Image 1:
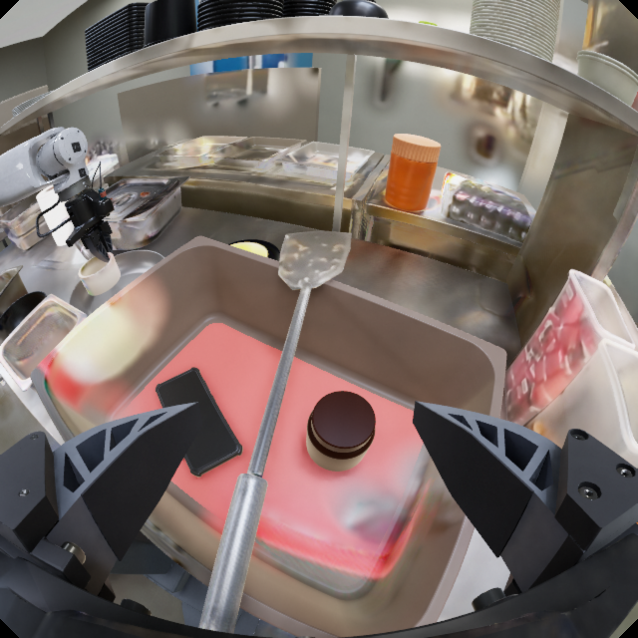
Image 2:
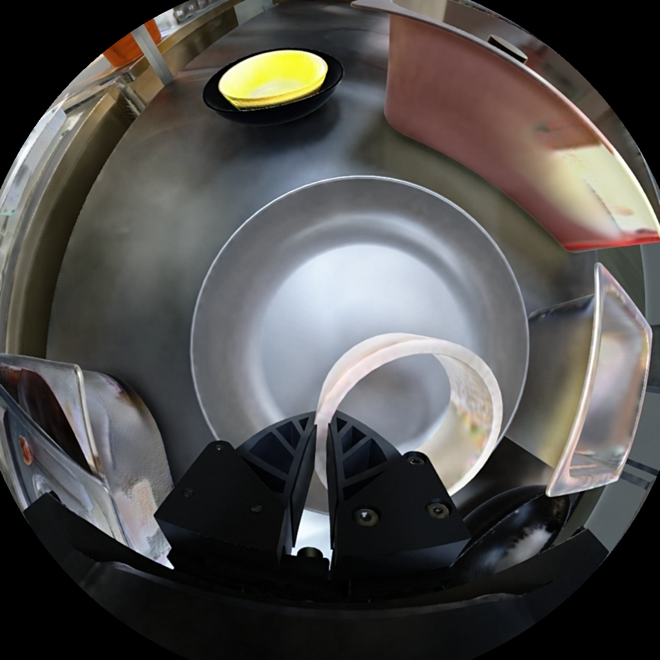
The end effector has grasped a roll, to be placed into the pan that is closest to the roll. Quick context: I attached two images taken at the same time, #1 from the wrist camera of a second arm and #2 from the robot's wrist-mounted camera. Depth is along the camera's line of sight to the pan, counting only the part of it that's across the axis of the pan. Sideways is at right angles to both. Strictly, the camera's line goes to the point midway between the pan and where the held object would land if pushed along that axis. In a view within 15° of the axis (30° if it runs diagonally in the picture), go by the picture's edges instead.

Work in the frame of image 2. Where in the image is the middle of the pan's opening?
(381, 353)

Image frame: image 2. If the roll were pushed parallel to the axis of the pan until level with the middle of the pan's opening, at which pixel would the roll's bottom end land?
(391, 403)

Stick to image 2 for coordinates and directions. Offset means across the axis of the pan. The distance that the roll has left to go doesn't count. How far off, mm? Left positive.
-7.2 mm

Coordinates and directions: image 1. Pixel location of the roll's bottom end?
(103, 282)

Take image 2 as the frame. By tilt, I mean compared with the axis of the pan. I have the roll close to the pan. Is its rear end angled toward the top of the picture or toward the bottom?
Bottom

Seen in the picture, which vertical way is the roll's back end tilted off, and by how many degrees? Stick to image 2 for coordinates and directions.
Down, 3°

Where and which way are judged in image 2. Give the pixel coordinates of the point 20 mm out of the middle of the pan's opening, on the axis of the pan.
(389, 356)

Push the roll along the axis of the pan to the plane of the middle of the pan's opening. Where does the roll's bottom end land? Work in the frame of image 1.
(104, 284)

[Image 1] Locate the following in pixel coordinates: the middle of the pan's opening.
(116, 282)

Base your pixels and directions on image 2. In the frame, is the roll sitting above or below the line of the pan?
Below

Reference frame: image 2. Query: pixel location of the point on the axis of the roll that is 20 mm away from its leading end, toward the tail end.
(402, 417)

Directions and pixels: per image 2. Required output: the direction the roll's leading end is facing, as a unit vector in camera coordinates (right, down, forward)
[0.00, -0.03, 1.00]

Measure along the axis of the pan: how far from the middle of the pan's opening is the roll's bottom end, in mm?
Unclear at this size: probably 0 to 8 mm. A closer look would help.

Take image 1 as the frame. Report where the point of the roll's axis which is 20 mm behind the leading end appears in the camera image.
(100, 274)

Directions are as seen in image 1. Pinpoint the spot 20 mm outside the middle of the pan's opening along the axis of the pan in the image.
(113, 274)

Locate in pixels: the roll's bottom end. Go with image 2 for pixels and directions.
(393, 405)
